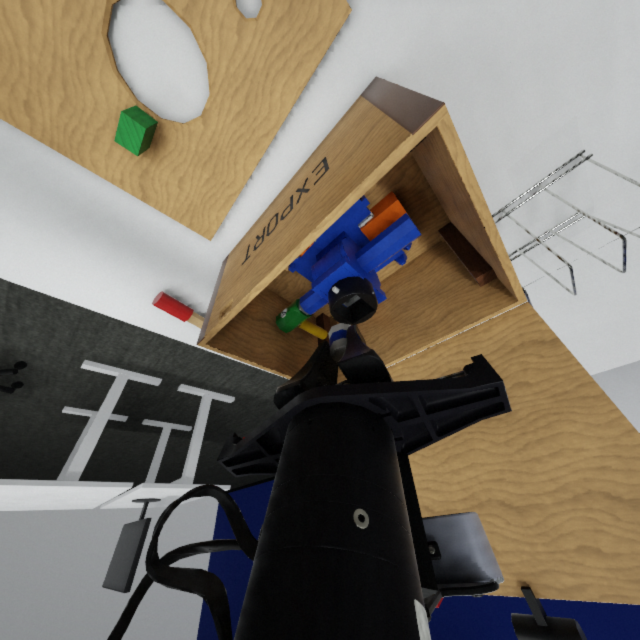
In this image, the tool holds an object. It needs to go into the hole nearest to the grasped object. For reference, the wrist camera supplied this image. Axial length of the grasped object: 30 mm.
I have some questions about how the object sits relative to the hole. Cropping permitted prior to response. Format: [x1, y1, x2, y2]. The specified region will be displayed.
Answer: [290, 270, 400, 380]
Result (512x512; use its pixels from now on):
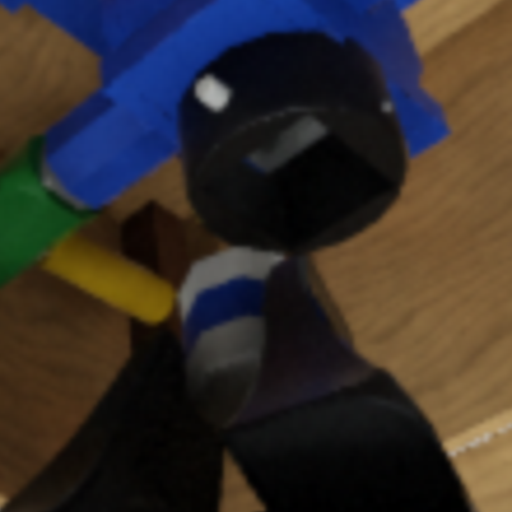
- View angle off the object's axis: 46°
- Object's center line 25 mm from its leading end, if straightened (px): [256, 388]
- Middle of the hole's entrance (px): [299, 187]
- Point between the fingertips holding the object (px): [247, 345]
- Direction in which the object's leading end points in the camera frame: [-0.03, -0.68, 0.74]
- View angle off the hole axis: 48°
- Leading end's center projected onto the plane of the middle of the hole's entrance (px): [226, 214]
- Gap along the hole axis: 18.2 mm
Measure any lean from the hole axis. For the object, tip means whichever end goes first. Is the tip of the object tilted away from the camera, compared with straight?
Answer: Yes
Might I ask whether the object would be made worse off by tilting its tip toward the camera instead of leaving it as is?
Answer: No
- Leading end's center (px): [238, 282]
